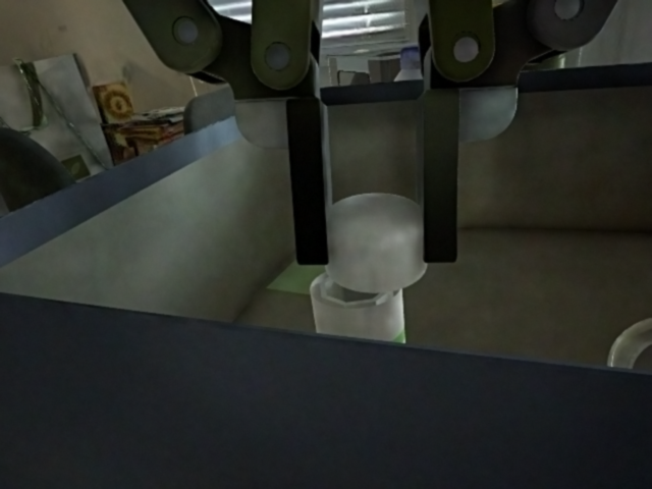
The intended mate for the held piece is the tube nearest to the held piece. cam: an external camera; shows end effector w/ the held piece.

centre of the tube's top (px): (355,284)
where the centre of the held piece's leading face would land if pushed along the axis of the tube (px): (377,290)
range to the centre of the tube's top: 12.5 cm
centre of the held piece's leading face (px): (375,263)

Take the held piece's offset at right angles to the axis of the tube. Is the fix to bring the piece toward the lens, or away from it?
Away from the lens, 3.5 mm.

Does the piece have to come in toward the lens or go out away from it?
out

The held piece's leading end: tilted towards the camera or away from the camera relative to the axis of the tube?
away
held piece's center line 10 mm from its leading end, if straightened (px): (372,225)

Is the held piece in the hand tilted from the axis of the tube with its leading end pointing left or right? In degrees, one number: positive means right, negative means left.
-1
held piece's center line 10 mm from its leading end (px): (373,228)
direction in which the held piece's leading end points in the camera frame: [0.10, 0.84, 0.54]
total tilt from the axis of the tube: 8°
